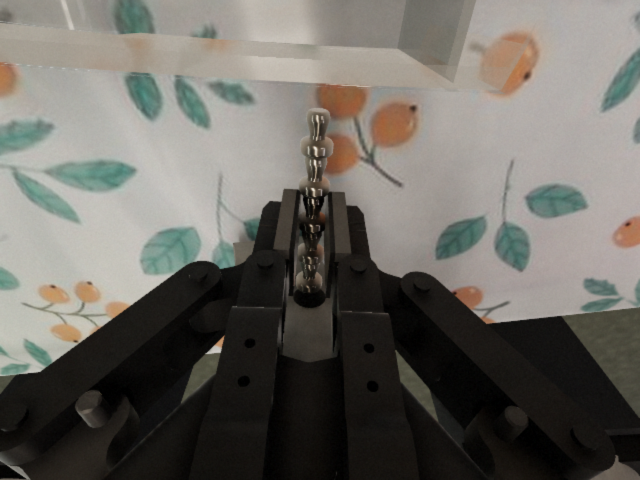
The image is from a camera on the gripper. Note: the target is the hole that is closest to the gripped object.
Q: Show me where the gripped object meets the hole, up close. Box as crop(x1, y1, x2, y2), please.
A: crop(240, 200, 360, 320)
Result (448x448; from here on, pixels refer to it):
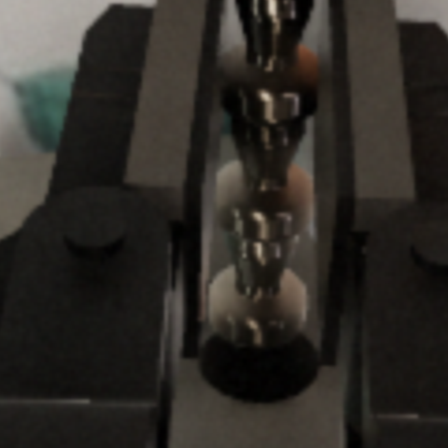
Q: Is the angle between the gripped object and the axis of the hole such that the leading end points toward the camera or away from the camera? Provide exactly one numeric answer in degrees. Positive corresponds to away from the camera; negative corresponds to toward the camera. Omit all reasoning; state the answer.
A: 0
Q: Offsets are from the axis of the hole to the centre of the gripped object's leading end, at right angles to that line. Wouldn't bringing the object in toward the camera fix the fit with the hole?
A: Yes
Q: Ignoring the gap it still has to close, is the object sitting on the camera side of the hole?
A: No
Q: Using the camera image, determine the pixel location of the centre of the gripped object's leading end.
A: (256, 322)
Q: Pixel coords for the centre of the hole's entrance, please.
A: (259, 360)
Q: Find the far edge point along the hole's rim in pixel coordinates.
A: (260, 321)
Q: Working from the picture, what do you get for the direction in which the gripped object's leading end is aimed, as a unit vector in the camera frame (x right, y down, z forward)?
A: [-0.06, 0.83, 0.55]
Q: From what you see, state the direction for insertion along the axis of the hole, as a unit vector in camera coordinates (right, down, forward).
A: [-0.05, 0.84, 0.54]
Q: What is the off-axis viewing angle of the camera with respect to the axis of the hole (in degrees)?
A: 48°
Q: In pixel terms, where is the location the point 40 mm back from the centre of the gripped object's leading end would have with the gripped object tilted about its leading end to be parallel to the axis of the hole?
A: (268, 34)
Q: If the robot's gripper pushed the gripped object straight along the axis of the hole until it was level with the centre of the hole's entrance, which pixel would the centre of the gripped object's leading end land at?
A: (256, 331)
